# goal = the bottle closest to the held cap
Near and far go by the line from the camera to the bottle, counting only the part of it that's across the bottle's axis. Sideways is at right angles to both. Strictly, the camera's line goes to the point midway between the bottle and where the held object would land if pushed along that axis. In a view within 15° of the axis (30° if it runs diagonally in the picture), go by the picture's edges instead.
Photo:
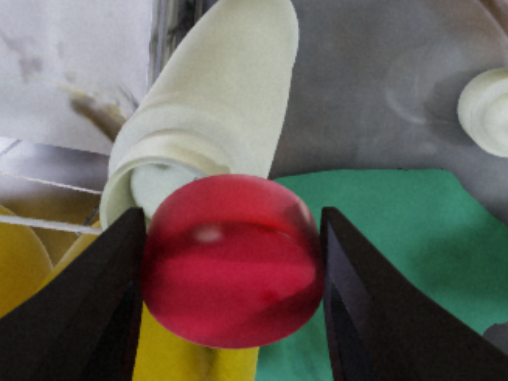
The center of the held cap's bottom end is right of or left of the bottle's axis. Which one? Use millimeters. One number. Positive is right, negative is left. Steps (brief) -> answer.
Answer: Leading end at (233, 241), bottle at (163, 218)
Gap along the axis ≈ 7.0 mm
Pushed straight on, it lands at (237, 225)
Its miss has a component of 71.5 px right
Scale that way ≈ 4.15 px/mm
Offset = 71.5 / 4.15 = 17.2 mm
So: 17.2
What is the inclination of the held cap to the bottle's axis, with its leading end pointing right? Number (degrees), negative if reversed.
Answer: -11
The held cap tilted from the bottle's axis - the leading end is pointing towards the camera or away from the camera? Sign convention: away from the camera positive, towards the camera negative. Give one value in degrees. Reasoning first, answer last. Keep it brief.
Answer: Leading end at (233, 241)
10 mm back along its center line: (232, 277)
If it were straight, that would be at (226, 269)
The difference has a component of 6.2 px away from the camera
At about 4.13 px/mm, that's 6.2 / 4.13 = 1.5 mm
Its tail end leans asin(1.5 / 10) = 9° that way, so its leading end points towards the camera
So: -9
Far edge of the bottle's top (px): (143, 272)
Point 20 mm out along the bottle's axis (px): (136, 269)
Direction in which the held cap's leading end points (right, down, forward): [0.00, -0.45, 0.89]
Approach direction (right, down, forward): [0.13, -0.26, 0.96]
